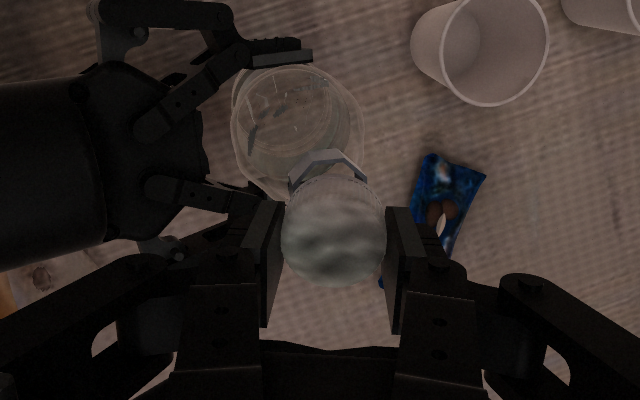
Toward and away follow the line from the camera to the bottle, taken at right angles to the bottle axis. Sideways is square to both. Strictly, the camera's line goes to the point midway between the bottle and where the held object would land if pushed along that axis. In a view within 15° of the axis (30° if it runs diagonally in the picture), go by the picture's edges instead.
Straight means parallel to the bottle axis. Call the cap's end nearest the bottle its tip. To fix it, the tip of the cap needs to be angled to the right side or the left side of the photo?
It needs to be angled to the left side.
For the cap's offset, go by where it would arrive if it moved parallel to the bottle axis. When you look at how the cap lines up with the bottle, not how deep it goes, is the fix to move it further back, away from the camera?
No
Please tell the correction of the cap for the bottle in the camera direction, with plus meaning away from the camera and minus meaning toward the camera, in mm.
-5.7 mm
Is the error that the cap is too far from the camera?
Yes
